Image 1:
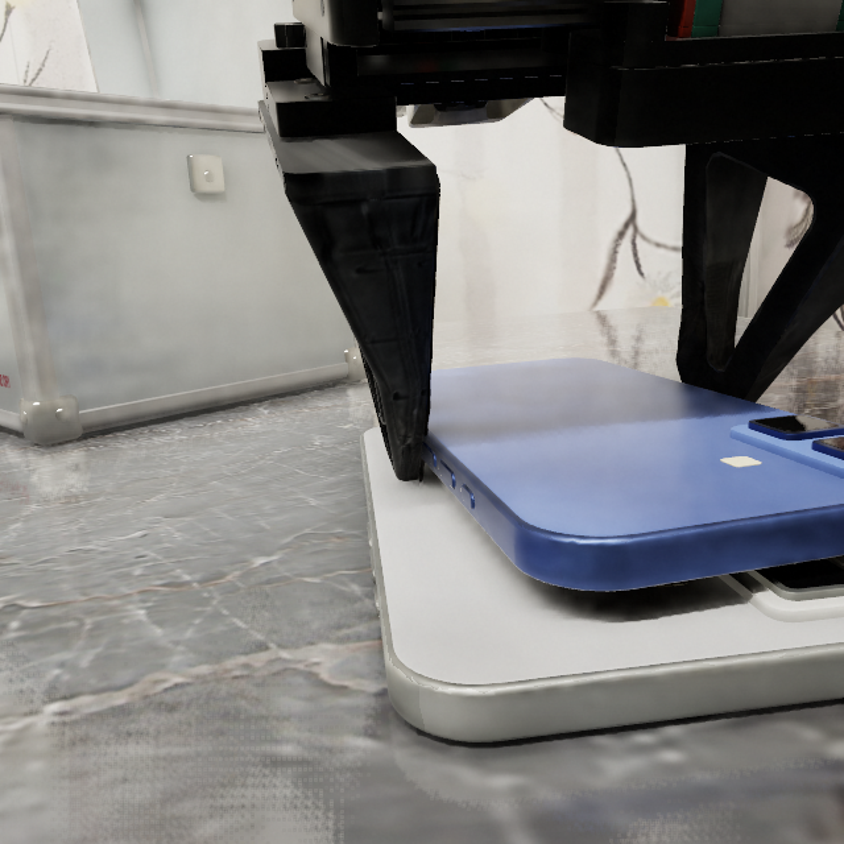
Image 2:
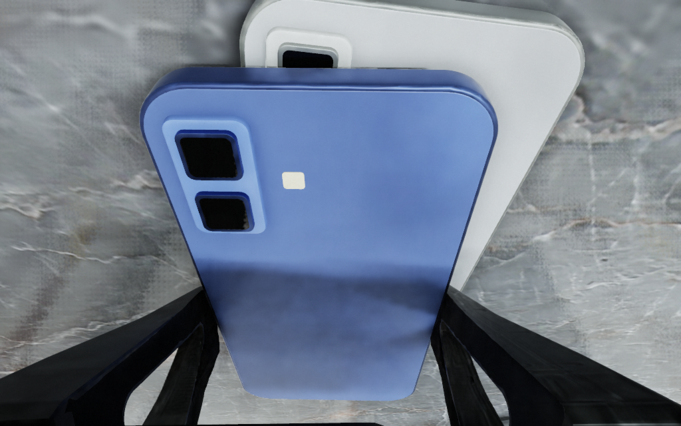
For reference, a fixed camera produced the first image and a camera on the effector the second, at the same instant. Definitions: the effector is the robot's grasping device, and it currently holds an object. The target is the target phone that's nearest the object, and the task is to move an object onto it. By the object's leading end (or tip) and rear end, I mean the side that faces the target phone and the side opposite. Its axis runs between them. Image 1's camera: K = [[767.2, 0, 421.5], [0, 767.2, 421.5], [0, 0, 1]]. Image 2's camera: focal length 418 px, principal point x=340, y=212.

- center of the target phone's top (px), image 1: x=538, y=483
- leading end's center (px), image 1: x=576, y=440
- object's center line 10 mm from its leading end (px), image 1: x=575, y=396
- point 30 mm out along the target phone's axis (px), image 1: x=533, y=340
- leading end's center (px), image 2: x=326, y=287
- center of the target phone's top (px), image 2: x=367, y=255
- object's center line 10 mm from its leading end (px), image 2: x=324, y=315
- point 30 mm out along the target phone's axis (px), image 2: x=370, y=345
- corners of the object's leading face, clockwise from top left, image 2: x=133, y=63, x=505, y=67, x=410, y=385, x=249, y=382
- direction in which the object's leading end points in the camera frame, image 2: [0.02, -0.71, 0.70]
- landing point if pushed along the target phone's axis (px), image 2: x=326, y=272
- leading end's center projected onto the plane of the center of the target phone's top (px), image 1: x=577, y=465

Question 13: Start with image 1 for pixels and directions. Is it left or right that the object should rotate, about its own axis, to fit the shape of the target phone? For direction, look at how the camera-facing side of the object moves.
left

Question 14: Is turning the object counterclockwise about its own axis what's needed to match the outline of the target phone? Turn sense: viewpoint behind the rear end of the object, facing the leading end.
no

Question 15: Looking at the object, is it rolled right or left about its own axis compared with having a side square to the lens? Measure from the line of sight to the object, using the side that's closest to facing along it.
right

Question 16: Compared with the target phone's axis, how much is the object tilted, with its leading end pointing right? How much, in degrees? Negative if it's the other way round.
0

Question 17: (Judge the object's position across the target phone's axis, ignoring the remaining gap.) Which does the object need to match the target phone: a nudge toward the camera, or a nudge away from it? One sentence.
It needs a nudge toward the camera.

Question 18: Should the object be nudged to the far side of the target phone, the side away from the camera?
No
